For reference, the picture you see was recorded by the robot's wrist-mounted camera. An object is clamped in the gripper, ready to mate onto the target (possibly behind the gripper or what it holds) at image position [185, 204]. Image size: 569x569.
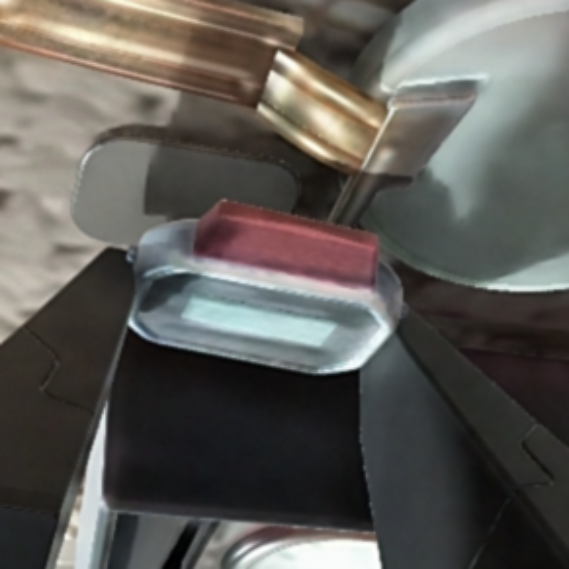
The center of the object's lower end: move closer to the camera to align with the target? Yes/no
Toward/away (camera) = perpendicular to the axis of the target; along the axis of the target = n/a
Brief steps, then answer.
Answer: Leading end at (263, 274), target at (185, 204)
Gap along the axis ≈ 10.2 mm
Pushed straight on, it lands at (262, 215)
Its miss has a component of 11.1 px farther from the camera
Scale that way ≈ 4.64 px/mm
Offset = 11.1 / 4.64 = 2.4 mm
Answer: yes

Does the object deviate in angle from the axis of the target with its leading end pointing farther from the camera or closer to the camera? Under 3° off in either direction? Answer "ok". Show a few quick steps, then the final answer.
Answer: If it were straight, the object would be seen about 53° from end-on
It's seen about 65° from end-on
Its back end leans 65 - 53 = 12° farther from the camera, so its leading end points closer to the camera
Answer: closer

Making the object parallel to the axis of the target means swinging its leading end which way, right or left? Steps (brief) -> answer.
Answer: Leading end at (263, 274)
10 mm back along its center line: (254, 343)
If it were straight, that would be at (264, 336)
The difference has a component of 9.6 px left
At about 7.68 px/mm, that's 9.6 / 7.68 = 1.2 mm
Its back end leans asin(1.2 / 10) = 7° that way, so its leading end points right
Answer: left

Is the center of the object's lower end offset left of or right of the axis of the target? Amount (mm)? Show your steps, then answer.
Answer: Leading end at (263, 274), target at (185, 204)
Gap along the axis ≈ 10.2 mm
Pushed straight on, it lands at (262, 215)
Its miss has a component of 77.6 px right
Scale that way ≈ 7.3 px/mm
Offset = 77.6 / 7.3 = 10.6 mm
Answer: right, 10.6 mm

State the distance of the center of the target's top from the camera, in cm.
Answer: 19.7 cm

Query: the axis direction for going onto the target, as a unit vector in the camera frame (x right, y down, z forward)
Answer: [-0.05, -0.79, 0.61]

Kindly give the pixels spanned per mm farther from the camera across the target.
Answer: 4.7

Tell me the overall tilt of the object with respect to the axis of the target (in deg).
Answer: 14°
